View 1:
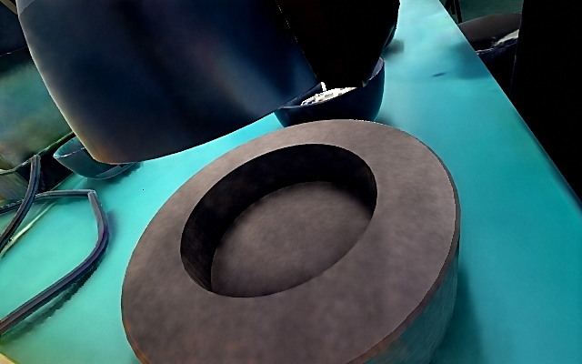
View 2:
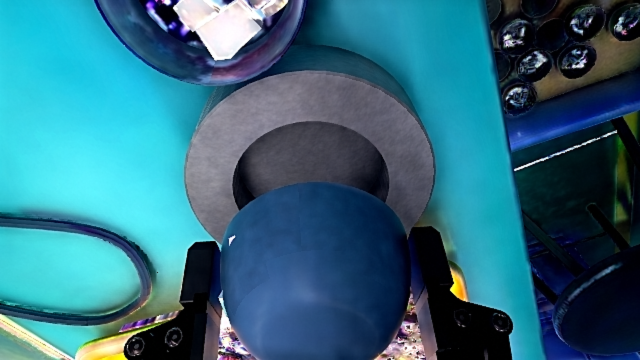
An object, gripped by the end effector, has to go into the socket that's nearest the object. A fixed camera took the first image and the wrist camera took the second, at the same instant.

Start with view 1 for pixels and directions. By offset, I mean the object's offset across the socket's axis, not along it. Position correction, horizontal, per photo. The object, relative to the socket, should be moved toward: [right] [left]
Left
